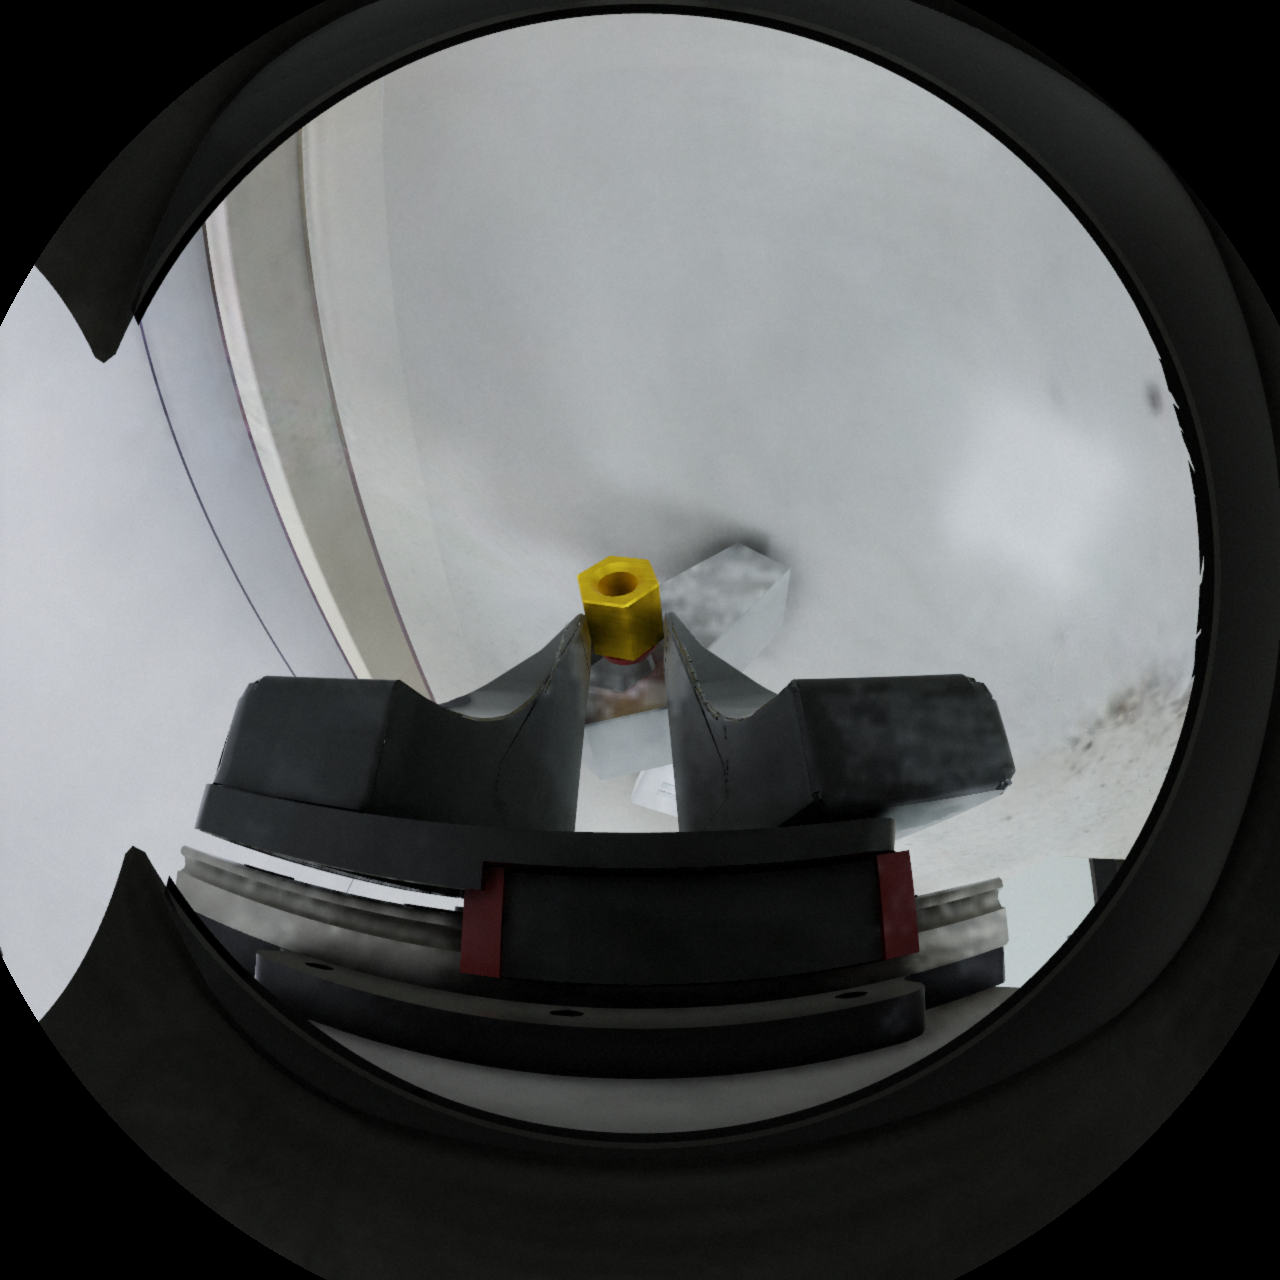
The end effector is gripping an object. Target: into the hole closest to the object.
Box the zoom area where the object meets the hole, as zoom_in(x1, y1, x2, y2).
zoom_in(470, 540, 680, 750)
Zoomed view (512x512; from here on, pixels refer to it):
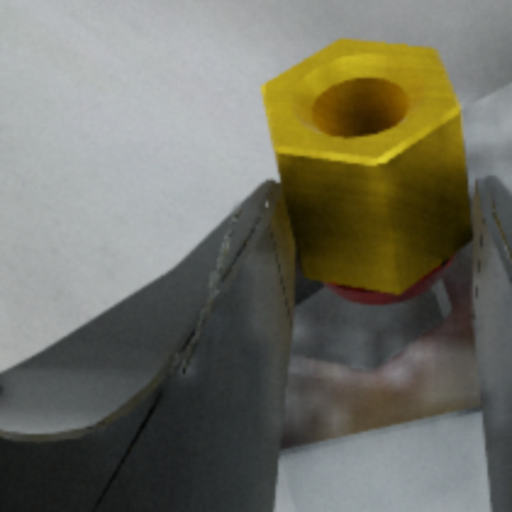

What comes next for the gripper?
Shift the object 5 mm left and 3 mm towards the camera. Then guide it straight in.

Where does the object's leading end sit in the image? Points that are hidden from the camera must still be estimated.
x=383, y=255

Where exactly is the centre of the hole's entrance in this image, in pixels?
x=352, y=293

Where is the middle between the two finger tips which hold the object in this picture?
x=377, y=167

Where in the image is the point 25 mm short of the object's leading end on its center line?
x=360, y=107

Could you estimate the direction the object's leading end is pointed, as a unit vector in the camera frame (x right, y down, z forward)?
[0.10, 0.70, 0.71]

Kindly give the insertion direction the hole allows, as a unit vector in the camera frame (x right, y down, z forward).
[0.08, 0.71, 0.70]

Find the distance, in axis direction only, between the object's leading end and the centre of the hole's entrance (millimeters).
3 mm

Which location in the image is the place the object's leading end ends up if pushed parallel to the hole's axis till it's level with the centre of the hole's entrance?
x=386, y=269

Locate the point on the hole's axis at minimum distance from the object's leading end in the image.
x=350, y=278
